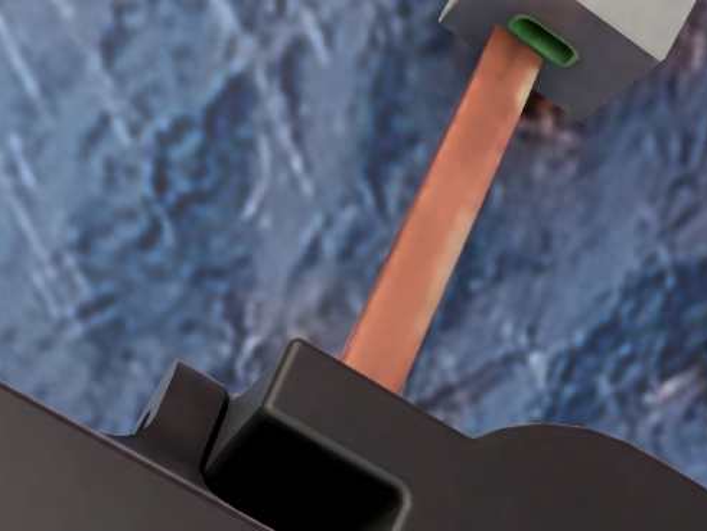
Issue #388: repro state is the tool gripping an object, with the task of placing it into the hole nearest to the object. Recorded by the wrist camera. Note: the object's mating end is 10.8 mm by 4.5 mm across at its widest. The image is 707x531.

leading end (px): (519,42)
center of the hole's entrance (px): (543,40)
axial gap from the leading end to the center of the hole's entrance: 2.4 mm
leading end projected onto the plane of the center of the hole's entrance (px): (526,30)
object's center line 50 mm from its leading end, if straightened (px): (384,296)
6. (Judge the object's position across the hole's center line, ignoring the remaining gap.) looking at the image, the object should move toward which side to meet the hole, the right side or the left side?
the right side
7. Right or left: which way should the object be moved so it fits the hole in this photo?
right
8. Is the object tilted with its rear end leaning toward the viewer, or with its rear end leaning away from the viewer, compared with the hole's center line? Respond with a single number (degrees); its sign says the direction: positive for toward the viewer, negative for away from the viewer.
14.0
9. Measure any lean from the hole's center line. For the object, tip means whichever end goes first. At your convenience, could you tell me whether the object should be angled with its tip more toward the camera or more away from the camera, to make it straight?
Toward
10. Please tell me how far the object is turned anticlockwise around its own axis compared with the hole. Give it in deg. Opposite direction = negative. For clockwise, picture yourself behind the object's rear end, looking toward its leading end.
-1.8
